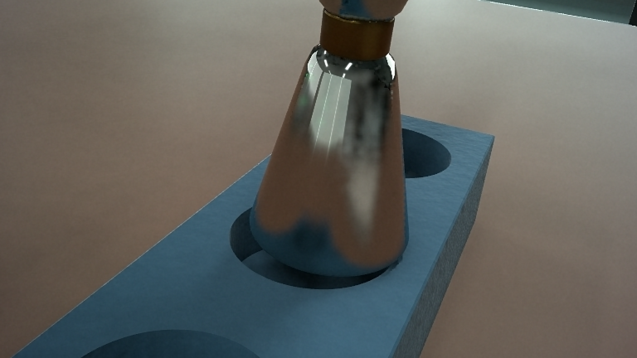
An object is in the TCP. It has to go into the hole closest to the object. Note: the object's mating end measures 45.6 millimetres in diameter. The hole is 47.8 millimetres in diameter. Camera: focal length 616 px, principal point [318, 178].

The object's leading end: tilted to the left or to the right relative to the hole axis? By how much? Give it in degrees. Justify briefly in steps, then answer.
Leading end at [329, 224]
50 mm back along its center line: [352, 57]
If it were straight, that would be at [348, 53]
The difference has a component of 4.9 px to the right
At about 4.06 px/mm, that's 4.9 / 4.06 = 1.2 mm
Its rear end leans asin(1.2 / 50) = 1° that way, so its leading end points to the left
Final answer: 1° left
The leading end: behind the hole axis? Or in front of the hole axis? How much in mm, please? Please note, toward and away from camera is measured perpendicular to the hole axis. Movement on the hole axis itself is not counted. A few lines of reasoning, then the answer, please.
Leading end at [329, 224], hole at [313, 237]
Gap along the axis ≈ 3.6 mm
Pushed straight in, it lands at [328, 235]
Its miss has a component of 3.8 px away from the viewer
Scale that way ≈ 1.88 px/mm
Offset = 3.8 / 1.88 = 2.0 mm
Final answer: 2.0 mm behind
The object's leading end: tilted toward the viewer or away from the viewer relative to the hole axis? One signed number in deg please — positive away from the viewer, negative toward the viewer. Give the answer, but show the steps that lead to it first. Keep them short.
Leading end at [329, 224]
50 mm back along its center line: [352, 57]
If it were straight, that would be at [348, 53]
The difference has a component of 3.6 px toward the viewer
At about 1.12 px/mm, that's 3.6 / 1.12 = 3.2 mm
Its rear end leans asin(3.2 / 50) = 4° that way, so its leading end points away from the viewer
Final answer: 4
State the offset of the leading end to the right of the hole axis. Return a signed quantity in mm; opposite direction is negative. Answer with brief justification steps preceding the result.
Leading end at [329, 224], hole at [313, 237]
Gap along the axis ≈ 3.6 mm
Pushed straight in, it lands at [328, 235]
Its miss has a component of 14.3 px to the right
Scale that way ≈ 3.48 px/mm
Offset = 14.3 / 3.48 = 4.1 mm
Final answer: 4.1
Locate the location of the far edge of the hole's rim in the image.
[318, 197]
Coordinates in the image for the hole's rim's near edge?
[307, 288]
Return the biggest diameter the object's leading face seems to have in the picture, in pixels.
160
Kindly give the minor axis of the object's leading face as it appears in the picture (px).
92
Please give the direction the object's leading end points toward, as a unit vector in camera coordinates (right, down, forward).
[-0.11, 0.85, 0.51]
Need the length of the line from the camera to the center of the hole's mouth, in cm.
17.7 cm
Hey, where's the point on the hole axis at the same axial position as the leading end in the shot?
[314, 226]
